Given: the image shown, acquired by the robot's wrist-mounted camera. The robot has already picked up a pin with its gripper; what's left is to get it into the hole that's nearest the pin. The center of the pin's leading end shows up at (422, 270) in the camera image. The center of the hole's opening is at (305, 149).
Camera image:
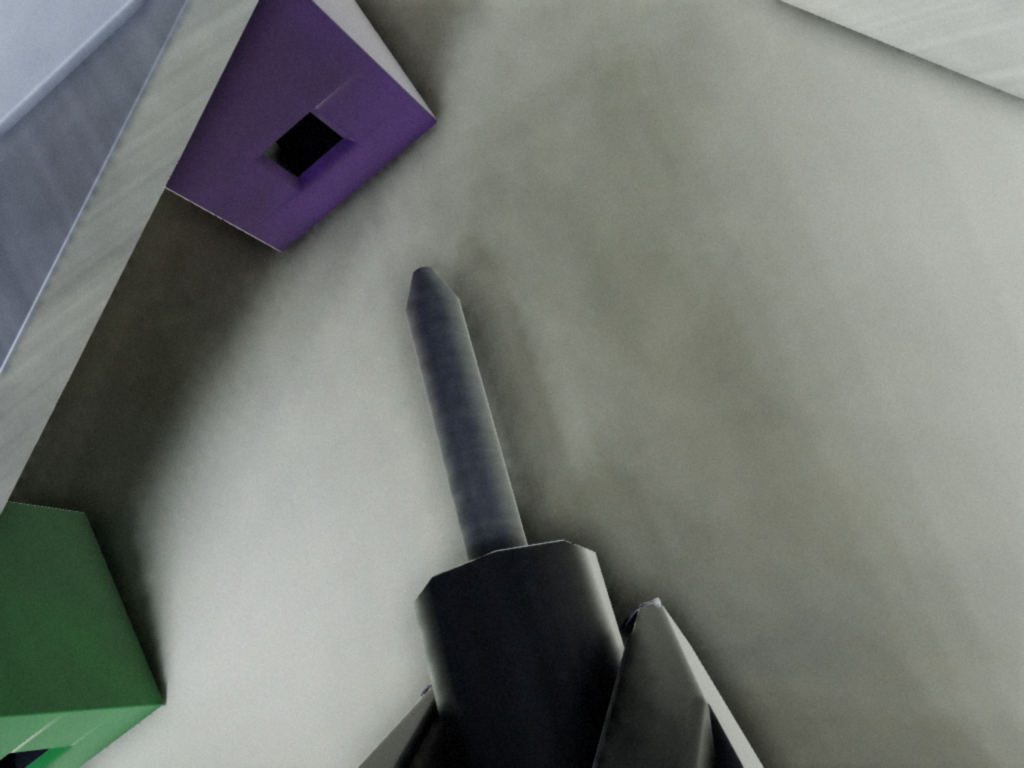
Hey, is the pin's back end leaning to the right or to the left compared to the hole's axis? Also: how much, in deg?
15° left
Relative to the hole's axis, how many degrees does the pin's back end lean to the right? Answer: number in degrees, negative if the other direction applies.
-15
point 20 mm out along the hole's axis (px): (397, 303)
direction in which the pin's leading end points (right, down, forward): [-0.26, -0.88, 0.41]
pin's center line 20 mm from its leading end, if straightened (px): (531, 445)
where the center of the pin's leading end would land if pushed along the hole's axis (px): (339, 135)
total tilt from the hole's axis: 15°
